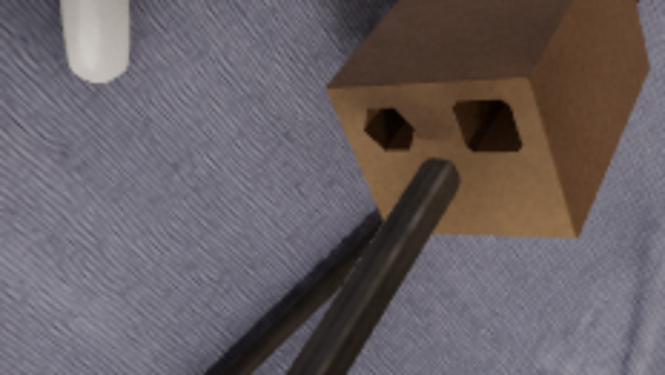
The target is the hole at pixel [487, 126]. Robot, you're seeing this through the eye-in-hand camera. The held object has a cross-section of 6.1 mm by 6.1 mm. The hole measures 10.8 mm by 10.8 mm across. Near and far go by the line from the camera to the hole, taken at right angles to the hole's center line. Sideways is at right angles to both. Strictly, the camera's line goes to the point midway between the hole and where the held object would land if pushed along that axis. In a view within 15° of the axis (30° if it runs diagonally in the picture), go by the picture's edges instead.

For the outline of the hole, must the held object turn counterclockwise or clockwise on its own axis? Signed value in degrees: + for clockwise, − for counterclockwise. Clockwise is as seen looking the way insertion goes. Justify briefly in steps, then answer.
Across its leading end, its midline runs from (432, 165) to (460, 168)
Matched to the hole, that would run from (432, 166) to (460, 167)
So it's rolled about 2° clockwise
Final answer: -2
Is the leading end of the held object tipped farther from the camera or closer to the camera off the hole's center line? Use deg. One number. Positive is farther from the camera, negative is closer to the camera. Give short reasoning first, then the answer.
Leading end at (446, 166)
30 mm back along its center line: (361, 302)
If it were straight, that would be at (369, 290)
The difference has a component of 15.4 px farther from the camera
At about 3.88 px/mm, that's 15.4 / 3.88 = 4.0 mm
Its back end leans asin(4.0 / 30) = 8° that way, so its leading end points closer to the camera
Final answer: -8
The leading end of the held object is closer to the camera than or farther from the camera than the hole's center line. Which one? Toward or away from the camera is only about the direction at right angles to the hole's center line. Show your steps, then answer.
Leading end at (446, 166), hole at (487, 126)
Gap along the axis ≈ 6.4 mm
Pushed straight in, it lands at (459, 144)
Its miss has a component of 29.6 px farther from the camera
Scale that way ≈ 4.24 px/mm
Offset = 29.6 / 4.24 = 7.0 mm
Final answer: Farther
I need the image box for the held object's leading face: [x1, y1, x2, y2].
[427, 153, 465, 180]
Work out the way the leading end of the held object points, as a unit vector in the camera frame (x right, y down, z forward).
[0.42, -0.69, 0.59]
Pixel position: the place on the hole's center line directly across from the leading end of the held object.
(474, 149)
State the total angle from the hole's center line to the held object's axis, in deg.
8 degrees
